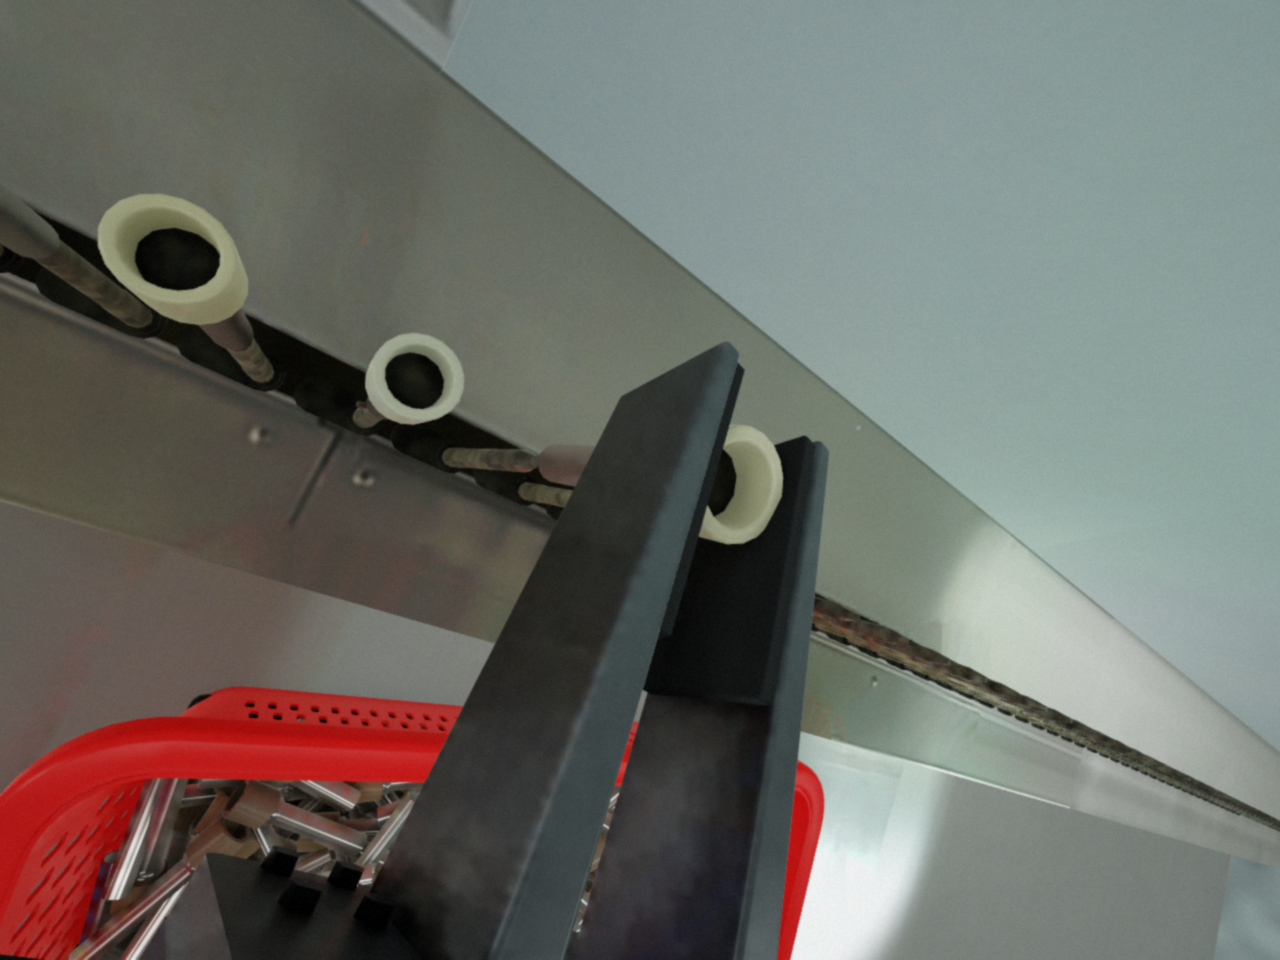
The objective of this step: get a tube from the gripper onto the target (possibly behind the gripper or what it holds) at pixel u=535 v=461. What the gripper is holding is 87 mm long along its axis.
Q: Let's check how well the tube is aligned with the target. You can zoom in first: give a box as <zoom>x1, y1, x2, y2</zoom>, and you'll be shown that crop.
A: <zoom>500, 410, 620, 530</zoom>
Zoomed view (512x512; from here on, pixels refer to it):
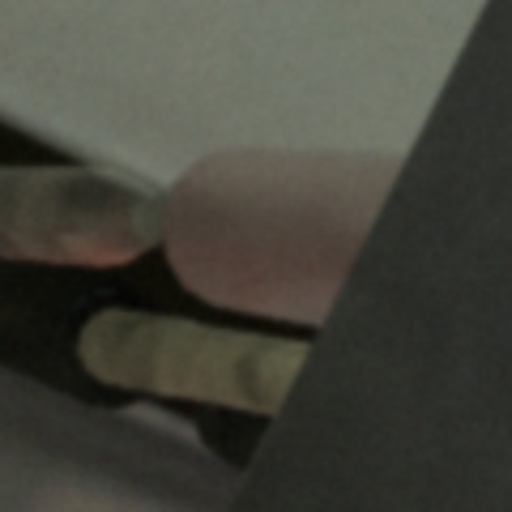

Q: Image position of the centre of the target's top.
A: x=153, y=219

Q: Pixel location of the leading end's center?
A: x=239, y=227

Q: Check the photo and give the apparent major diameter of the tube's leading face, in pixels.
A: 164 px

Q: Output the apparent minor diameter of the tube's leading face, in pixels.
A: 151 px

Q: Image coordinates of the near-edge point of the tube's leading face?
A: x=161, y=223

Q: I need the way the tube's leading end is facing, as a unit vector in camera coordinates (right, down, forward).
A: [-0.52, -0.07, 0.85]

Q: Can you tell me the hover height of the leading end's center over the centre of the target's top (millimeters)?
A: 28.9 mm

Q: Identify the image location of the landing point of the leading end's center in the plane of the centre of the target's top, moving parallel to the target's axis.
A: x=110, y=220

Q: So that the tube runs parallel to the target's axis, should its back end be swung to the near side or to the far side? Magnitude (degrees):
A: Near side, 0.3°

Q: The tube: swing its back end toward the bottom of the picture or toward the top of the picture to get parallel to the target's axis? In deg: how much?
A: Up, 1.4°

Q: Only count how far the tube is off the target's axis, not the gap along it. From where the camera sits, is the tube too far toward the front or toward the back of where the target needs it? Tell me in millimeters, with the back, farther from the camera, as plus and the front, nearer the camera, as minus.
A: -3.8 mm

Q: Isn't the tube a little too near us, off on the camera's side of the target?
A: Yes
